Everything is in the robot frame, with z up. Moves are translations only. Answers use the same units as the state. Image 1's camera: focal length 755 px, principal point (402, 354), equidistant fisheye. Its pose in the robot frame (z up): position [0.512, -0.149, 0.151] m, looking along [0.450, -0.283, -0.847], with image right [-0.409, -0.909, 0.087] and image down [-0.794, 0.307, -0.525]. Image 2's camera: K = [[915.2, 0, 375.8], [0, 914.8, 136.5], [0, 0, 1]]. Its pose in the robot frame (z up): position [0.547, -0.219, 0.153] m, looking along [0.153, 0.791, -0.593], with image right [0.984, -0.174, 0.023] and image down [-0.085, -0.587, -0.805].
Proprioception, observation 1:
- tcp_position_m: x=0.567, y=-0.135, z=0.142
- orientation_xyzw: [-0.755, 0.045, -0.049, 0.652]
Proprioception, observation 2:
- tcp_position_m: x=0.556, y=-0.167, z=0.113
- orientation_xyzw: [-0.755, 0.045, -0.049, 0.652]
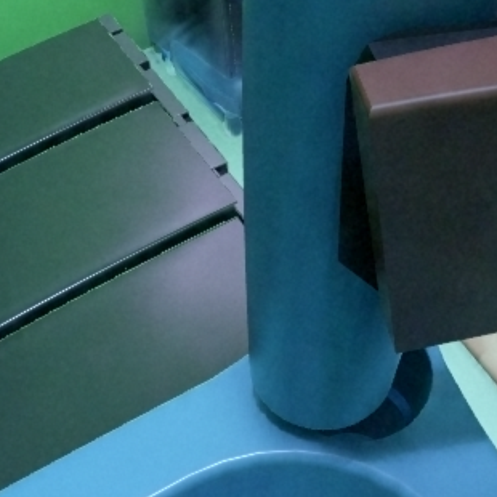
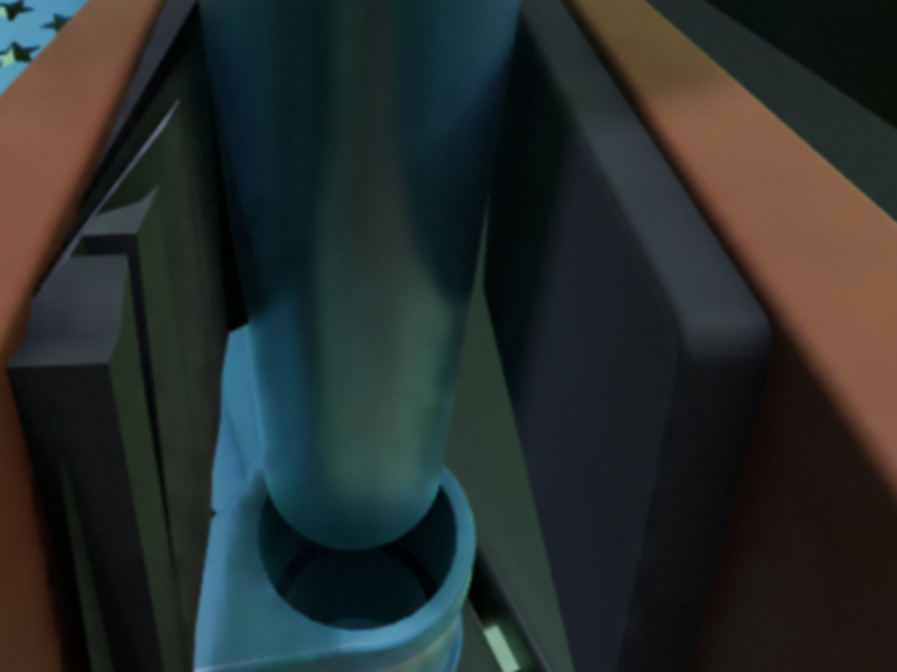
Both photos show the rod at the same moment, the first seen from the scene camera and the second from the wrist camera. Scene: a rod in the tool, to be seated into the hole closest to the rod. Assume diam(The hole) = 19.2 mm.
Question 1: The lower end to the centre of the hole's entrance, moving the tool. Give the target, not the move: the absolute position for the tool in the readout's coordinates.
x=0.556, y=-0.172, z=0.110
